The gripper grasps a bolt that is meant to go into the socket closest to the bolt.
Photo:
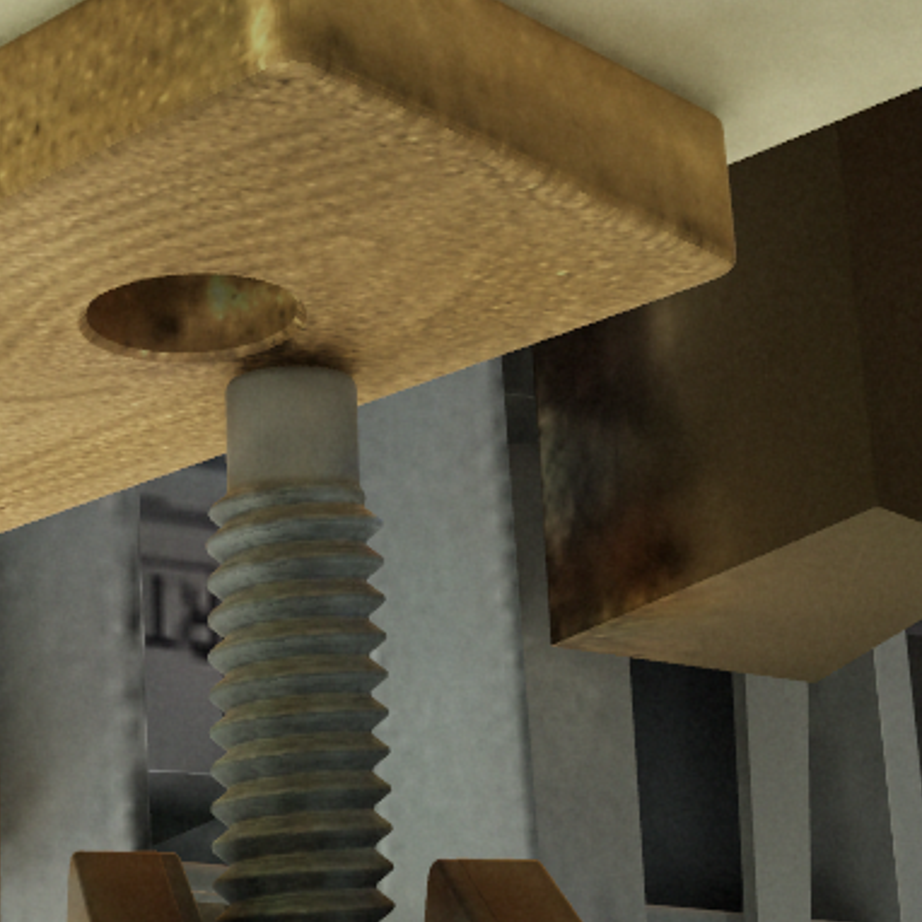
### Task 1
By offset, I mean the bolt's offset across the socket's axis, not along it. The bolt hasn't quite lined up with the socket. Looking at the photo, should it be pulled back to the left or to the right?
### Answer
It should be pulled back to the left.

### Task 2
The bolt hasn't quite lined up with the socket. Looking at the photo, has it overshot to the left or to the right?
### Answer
It has overshot to the right.

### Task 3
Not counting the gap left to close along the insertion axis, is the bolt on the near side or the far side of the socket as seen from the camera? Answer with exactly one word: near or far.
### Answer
far

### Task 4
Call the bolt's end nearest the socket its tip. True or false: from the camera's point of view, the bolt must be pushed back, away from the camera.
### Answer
False

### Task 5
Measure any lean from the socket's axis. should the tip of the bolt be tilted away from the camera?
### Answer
yes

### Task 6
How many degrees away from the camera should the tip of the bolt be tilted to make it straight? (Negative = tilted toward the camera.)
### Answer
7°
